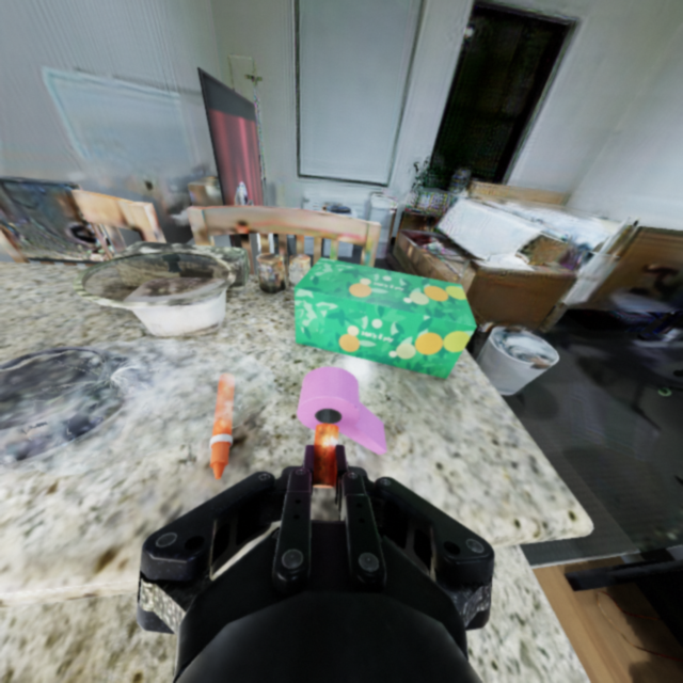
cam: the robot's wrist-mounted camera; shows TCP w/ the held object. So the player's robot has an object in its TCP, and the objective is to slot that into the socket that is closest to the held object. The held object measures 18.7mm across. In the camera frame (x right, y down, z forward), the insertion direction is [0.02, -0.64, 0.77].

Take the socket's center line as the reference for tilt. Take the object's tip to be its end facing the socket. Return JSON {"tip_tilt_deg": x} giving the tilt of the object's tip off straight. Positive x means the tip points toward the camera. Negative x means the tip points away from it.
{"tip_tilt_deg": 12}
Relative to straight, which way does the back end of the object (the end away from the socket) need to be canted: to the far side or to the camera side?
Camera side
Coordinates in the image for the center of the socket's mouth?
[328, 416]
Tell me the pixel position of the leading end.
[327, 427]
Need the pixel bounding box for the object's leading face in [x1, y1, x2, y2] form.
[315, 423, 339, 431]
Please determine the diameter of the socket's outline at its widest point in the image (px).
23 px
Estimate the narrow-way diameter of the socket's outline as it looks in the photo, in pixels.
13 px
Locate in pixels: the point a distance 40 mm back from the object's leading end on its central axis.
[323, 485]
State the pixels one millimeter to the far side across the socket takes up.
0.7
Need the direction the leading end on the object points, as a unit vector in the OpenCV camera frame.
[0.04, -0.78, 0.62]
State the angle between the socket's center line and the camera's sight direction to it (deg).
57°
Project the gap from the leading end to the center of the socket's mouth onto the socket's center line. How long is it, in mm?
11.4 mm
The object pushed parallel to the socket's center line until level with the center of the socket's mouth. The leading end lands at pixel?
[328, 415]
